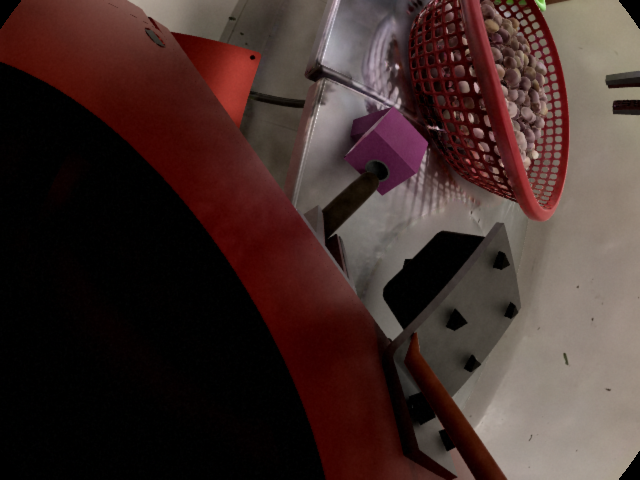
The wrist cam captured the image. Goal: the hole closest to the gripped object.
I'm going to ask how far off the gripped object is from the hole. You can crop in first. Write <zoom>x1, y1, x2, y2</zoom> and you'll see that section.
<zoom>310, 120, 430, 240</zoom>
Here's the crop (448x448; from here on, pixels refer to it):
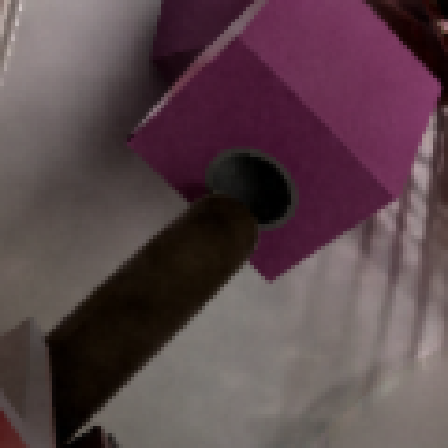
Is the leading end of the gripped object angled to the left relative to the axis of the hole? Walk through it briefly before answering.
Leading end at (230, 222)
50 mm back along its center line: (81, 364)
If it were straight, that would be at (126, 385)
The difference has a component of 50.1 px to the left
At about 5.93 px/mm, that's 50.1 / 5.93 = 8.4 mm
Its tail end leans asin(8.4 / 50) = 10° that way, so its leading end points to the right
=> No
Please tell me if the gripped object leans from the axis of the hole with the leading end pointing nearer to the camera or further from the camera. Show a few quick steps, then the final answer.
If it were straight, the gripped object would be seen about 40° from end-on
It's seen about 44° from end-on
Its tail end leans 44 - 40 = 4° further from the camera, so its leading end points nearer to the camera
=> Nearer
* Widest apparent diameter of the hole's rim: 83 px
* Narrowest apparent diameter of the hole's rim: 64 px
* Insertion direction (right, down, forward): [0.47, -0.69, 0.54]
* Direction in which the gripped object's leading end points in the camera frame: [0.62, -0.62, 0.48]
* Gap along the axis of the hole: 9.8 mm
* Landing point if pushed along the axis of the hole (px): (246, 197)
